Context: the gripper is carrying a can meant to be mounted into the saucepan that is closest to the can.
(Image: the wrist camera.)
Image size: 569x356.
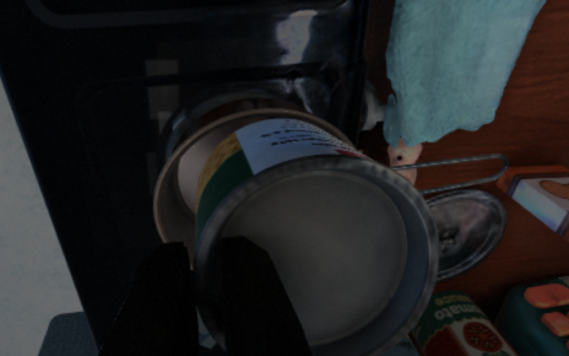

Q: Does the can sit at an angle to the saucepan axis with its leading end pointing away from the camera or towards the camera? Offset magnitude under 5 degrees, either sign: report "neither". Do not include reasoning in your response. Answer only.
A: away
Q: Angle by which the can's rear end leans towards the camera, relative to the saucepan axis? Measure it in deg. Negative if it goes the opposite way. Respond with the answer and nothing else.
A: 14.0
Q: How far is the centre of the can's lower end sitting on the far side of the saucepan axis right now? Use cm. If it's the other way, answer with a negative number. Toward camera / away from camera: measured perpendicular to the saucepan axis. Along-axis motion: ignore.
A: -1.23
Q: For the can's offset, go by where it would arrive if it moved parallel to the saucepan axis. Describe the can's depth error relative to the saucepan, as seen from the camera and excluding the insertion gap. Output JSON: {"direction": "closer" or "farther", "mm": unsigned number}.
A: {"direction": "closer", "mm": 12.3}
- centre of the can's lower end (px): [277, 197]
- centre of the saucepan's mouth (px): [261, 207]
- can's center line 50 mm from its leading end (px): [314, 265]
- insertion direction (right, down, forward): [-0.10, -0.48, 0.87]
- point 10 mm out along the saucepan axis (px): [265, 222]
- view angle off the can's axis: 25.1 degrees
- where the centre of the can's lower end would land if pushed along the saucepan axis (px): [271, 181]
